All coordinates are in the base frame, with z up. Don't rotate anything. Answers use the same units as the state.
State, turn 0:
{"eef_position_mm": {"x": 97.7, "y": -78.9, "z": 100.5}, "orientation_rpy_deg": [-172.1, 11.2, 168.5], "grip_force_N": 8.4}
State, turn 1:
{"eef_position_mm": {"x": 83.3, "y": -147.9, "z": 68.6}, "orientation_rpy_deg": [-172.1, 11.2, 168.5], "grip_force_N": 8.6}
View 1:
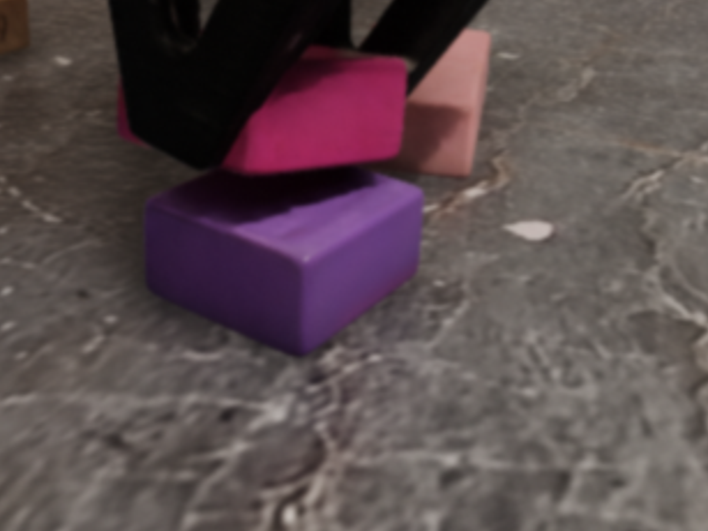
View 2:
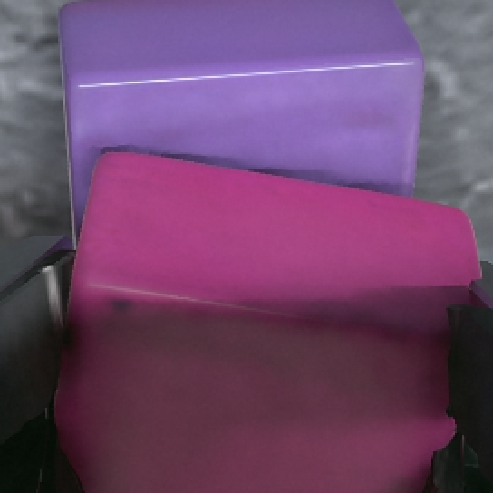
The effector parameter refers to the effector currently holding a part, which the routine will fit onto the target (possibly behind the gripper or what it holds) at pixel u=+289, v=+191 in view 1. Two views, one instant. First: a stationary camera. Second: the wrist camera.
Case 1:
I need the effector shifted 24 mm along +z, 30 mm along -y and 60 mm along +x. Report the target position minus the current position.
{"x": 60.0, "y": -30.0, "z": 24.0}

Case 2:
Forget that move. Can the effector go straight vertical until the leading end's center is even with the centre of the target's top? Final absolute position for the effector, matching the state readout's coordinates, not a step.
{"x": 83.3, "y": -147.9, "z": 63.8}
